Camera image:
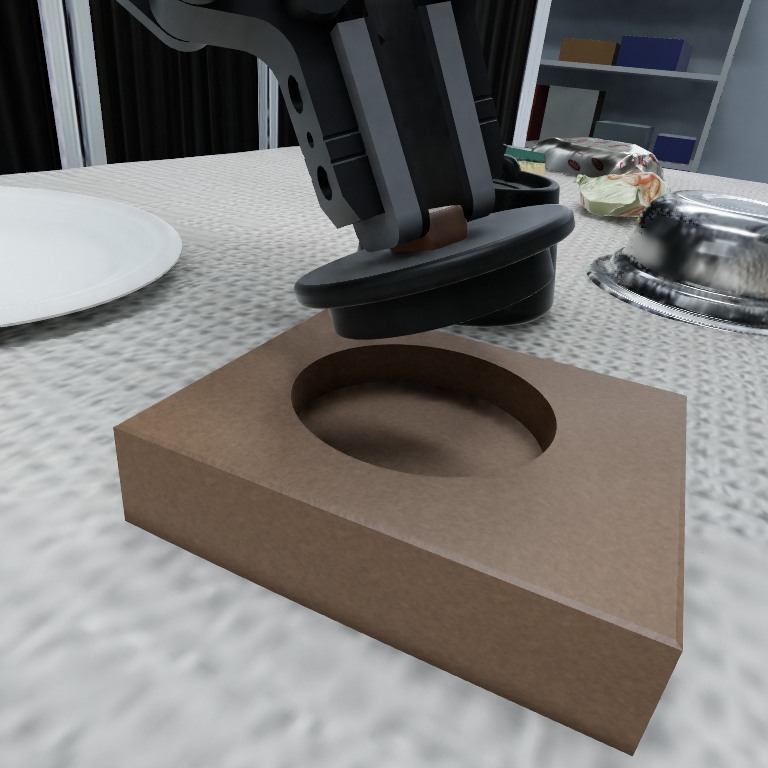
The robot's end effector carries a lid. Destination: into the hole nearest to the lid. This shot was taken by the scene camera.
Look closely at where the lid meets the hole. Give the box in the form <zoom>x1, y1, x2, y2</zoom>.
<zoom>120, 100, 590, 570</zoom>
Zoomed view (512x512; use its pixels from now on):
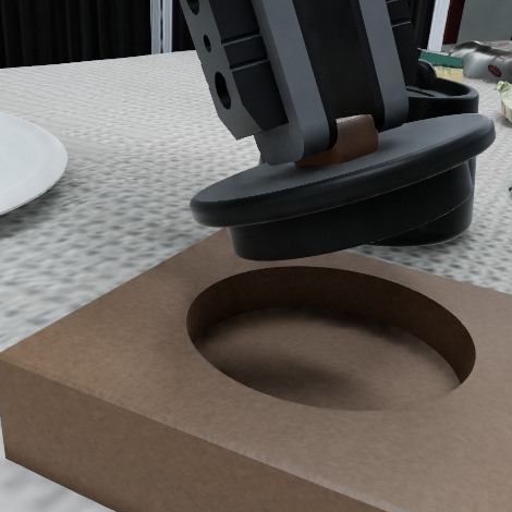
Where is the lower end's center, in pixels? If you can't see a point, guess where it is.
x=350, y=218
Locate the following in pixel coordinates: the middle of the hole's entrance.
x=330, y=324
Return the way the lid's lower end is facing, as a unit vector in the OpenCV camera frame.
[0.27, 0.91, 0.31]
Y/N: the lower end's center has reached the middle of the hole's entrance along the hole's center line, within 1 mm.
no
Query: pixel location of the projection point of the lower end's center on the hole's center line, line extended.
x=345, y=222
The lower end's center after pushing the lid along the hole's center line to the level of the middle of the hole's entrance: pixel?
x=335, y=319
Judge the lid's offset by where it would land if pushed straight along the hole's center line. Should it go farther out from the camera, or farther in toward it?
Farther in toward the camera, 3 mm.
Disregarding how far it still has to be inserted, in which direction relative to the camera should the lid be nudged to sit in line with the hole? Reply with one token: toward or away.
toward
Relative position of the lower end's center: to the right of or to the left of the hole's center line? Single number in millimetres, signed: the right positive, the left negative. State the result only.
1
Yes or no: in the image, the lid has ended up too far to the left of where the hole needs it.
No
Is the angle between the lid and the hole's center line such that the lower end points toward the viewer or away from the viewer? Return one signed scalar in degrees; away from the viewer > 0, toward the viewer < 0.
-6
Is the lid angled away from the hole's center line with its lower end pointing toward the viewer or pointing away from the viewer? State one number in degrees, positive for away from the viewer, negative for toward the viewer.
-6
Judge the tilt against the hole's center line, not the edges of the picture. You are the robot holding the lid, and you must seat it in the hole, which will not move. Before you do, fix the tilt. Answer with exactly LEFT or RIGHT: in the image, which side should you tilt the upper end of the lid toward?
RIGHT
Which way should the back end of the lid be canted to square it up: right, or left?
It should be canted right.
